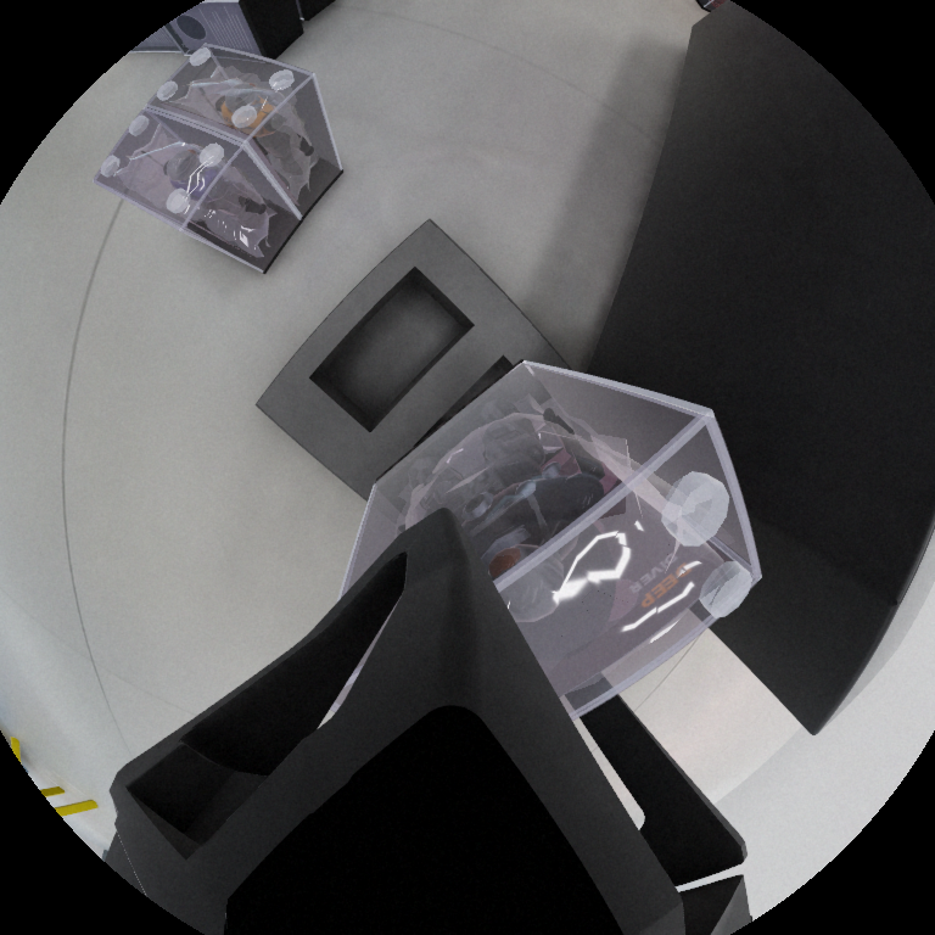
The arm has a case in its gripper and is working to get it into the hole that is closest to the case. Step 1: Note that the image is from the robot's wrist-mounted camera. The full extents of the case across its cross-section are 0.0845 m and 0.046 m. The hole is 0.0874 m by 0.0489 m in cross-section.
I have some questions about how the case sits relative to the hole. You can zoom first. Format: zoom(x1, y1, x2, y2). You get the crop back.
zoom(230, 280, 690, 740)
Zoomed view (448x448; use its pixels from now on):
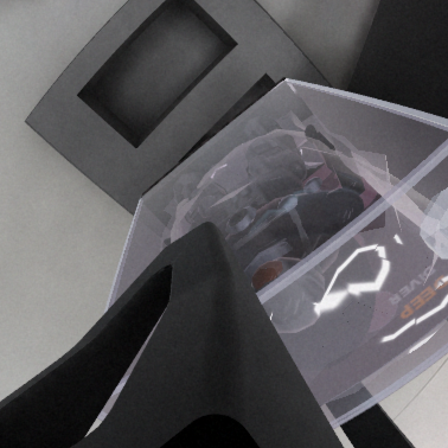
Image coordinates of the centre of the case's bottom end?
(241, 173)
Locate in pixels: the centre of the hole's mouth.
(242, 150)
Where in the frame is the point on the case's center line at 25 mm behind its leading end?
(250, 193)
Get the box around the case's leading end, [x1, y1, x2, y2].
[140, 77, 338, 258]
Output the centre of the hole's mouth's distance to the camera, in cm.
22.4 cm
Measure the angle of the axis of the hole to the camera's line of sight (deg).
18
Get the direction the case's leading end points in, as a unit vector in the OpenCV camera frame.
[-0.11, -0.33, 0.94]
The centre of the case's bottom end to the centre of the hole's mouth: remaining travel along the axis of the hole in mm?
57.8 mm
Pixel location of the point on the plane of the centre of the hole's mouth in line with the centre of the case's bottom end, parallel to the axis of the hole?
(221, 146)
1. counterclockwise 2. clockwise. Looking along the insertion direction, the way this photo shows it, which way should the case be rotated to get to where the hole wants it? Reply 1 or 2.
1
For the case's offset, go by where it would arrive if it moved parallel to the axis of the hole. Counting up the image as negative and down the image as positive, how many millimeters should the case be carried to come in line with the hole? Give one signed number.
+2.9 mm
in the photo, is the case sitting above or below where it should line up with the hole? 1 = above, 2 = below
1
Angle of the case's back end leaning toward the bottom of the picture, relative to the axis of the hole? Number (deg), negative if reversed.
+1
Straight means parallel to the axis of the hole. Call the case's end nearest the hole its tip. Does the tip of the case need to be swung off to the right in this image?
No.
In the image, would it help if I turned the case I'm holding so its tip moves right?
No
